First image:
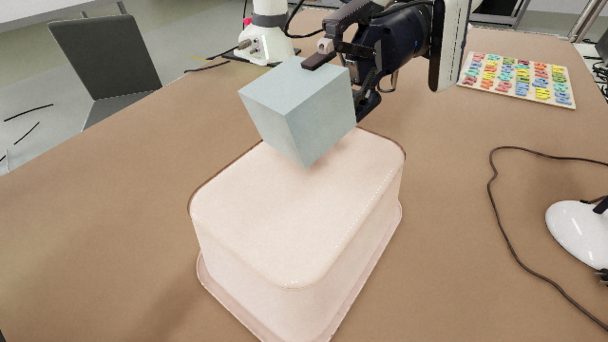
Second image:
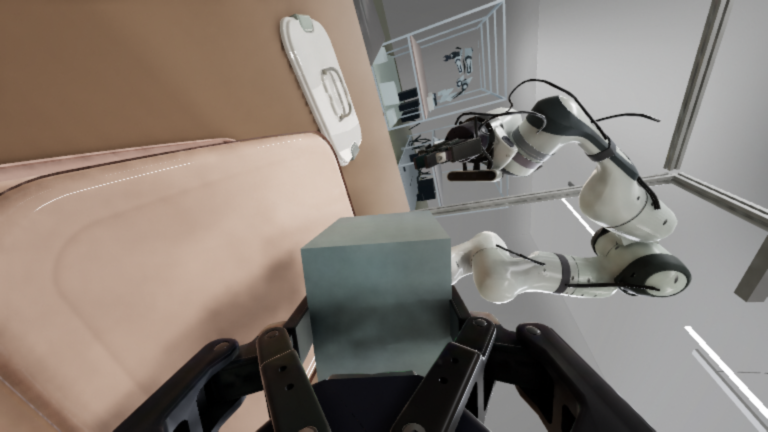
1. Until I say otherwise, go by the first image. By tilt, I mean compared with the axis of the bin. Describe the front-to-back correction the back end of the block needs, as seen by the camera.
Leaning away from the camera

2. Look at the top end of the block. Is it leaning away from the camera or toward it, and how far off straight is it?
Toward the camera, 4 degrees

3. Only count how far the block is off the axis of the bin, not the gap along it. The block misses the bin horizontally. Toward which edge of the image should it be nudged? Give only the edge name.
left

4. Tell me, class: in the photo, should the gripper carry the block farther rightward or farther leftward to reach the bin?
It should carry it farther leftward.

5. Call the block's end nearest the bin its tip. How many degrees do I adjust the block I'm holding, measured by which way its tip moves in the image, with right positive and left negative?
-15°

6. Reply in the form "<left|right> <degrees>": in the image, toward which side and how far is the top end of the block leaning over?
left 15

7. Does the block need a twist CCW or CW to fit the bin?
It needs a 12° twist CCW.

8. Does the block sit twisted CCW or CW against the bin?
It sits twisted 12° CW.

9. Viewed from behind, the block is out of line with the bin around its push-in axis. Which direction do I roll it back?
Counterclockwise

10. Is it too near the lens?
No

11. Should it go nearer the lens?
Yes

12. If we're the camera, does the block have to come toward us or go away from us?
toward us
